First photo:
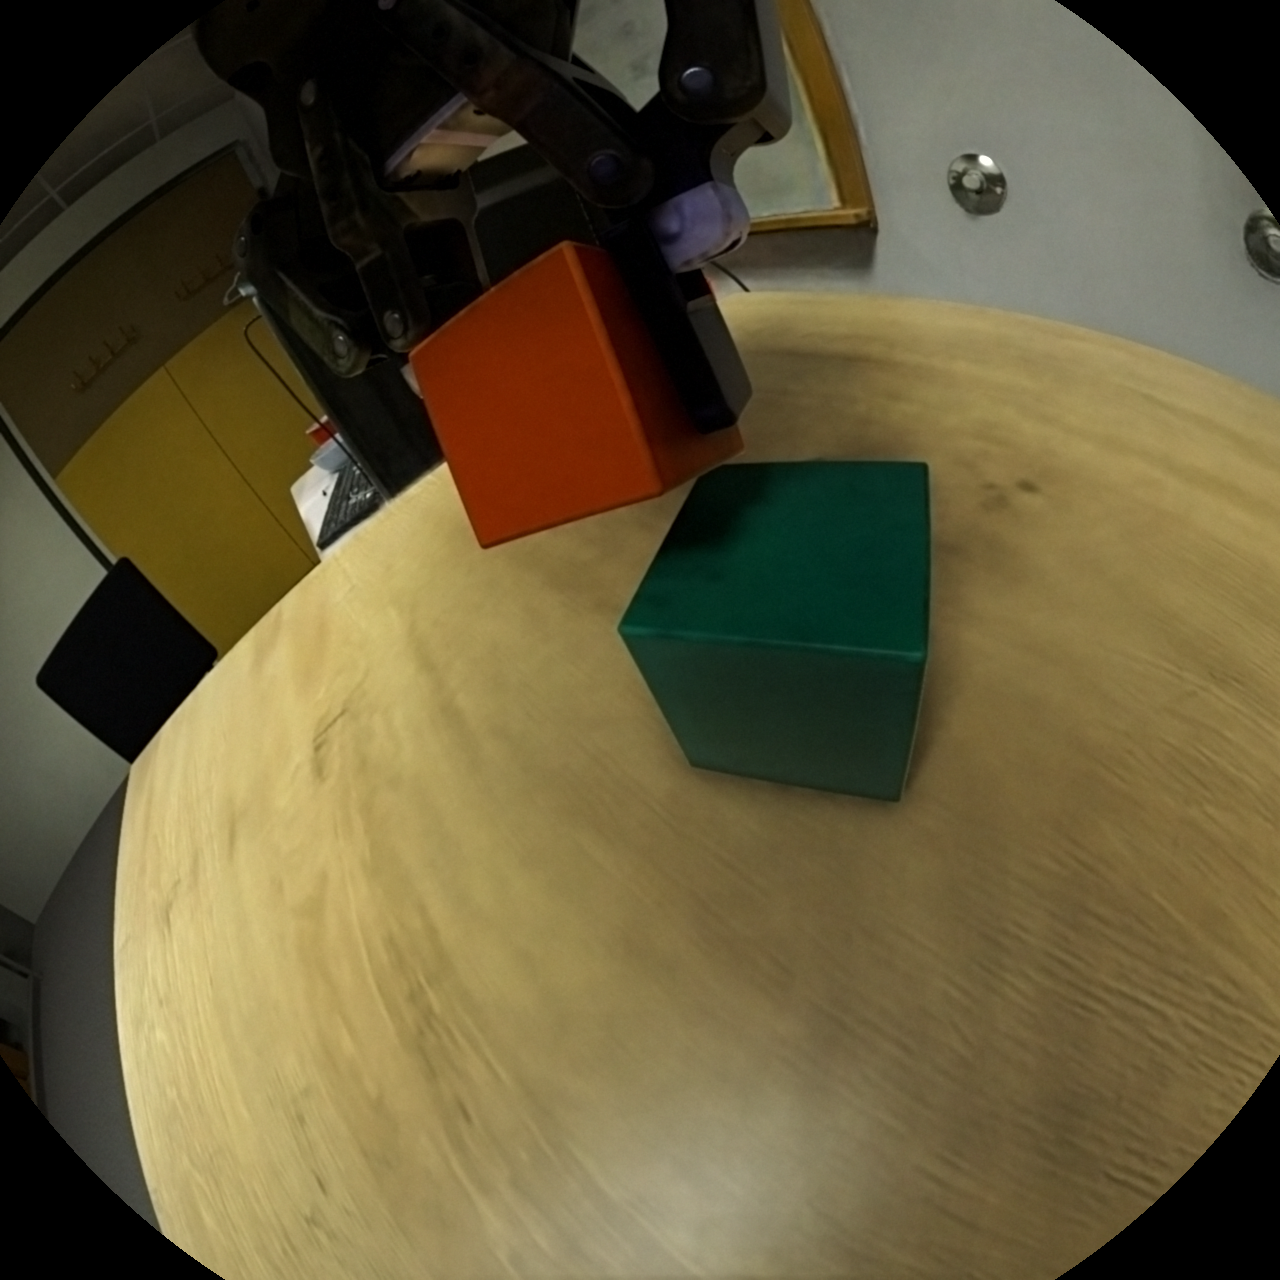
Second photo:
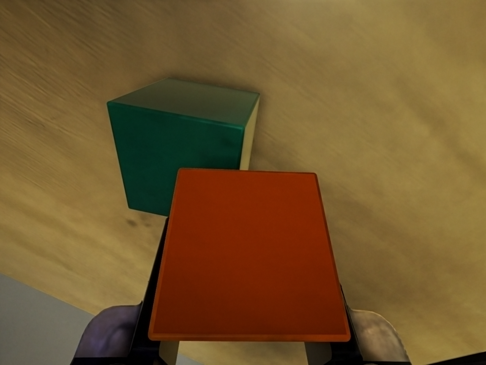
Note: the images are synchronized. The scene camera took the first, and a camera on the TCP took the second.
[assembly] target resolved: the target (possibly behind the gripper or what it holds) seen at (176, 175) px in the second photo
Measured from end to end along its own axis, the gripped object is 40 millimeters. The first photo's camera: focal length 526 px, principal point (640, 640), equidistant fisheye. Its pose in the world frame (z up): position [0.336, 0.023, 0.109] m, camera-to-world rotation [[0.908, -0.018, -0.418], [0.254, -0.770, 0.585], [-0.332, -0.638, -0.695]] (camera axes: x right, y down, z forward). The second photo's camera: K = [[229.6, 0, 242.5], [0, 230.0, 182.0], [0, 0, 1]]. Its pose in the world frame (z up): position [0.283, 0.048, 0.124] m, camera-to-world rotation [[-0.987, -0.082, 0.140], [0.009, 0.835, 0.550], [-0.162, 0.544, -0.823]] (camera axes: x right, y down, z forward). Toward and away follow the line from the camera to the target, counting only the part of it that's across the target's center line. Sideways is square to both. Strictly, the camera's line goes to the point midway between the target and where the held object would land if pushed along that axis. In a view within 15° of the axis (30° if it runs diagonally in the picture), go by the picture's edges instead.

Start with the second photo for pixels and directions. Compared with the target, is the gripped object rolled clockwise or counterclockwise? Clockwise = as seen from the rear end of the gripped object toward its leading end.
counterclockwise
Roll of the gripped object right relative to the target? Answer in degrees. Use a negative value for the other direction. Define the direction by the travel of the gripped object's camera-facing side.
-2
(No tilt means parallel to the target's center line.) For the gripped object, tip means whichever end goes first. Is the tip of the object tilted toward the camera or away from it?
toward
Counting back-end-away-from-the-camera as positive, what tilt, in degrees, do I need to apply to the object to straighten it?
-18 degrees
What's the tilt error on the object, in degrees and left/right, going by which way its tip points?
18° left
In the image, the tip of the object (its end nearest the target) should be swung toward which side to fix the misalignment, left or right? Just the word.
right
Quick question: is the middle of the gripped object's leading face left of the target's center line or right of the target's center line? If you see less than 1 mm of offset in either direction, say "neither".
right
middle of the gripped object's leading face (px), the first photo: (619, 496)
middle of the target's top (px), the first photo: (790, 532)
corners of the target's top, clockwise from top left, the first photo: (702, 462), (928, 458), (929, 659), (611, 629)
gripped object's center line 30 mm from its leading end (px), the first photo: (564, 346)
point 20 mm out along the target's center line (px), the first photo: (768, 433)
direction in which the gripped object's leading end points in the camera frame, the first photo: [0.33, 0.88, 0.34]
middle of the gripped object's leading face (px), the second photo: (244, 201)
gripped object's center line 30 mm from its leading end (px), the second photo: (244, 297)
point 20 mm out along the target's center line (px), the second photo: (151, 206)
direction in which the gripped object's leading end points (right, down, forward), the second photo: [0.01, -0.84, 0.55]
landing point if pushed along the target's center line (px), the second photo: (248, 184)
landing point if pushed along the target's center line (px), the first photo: (639, 540)
